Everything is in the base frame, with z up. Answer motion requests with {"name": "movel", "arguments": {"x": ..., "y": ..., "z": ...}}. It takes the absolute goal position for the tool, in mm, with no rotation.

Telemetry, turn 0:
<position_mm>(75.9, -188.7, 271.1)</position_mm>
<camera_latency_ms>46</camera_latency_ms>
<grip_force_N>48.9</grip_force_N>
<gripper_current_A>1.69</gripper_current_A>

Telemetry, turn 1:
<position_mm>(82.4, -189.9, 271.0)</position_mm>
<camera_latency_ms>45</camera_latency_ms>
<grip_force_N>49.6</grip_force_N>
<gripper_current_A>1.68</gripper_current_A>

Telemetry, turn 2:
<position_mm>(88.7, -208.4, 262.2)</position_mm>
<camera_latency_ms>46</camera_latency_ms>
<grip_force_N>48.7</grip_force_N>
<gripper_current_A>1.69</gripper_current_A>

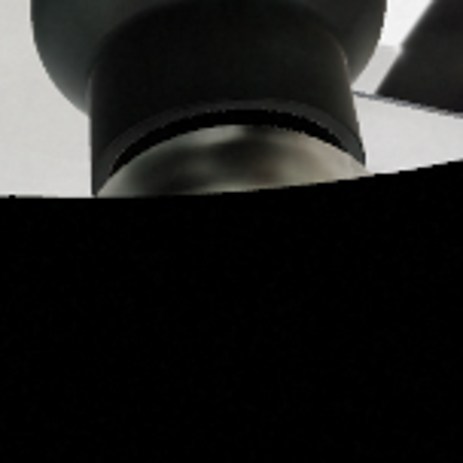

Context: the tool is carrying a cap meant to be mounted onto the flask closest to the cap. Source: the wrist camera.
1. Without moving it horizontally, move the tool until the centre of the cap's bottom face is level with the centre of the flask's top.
{"name": "movel", "arguments": {"x": 88.7, "y": -208.4, "z": 243.7}}

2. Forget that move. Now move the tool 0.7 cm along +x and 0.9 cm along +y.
{"name": "movel", "arguments": {"x": 95.7, "y": -199.4, "z": 262.2}}

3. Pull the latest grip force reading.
48.7 N
